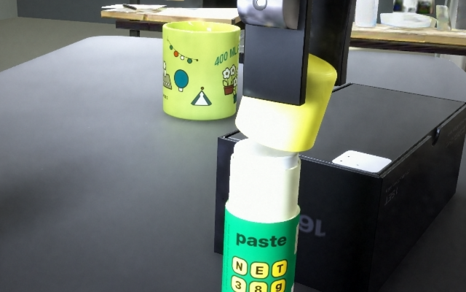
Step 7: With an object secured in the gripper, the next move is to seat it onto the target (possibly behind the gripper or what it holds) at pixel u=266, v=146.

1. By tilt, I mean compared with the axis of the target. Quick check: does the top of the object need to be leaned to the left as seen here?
Yes.
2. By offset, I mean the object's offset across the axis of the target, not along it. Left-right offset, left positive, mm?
-3 mm
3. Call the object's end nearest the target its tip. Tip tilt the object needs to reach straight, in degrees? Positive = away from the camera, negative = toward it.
-5°
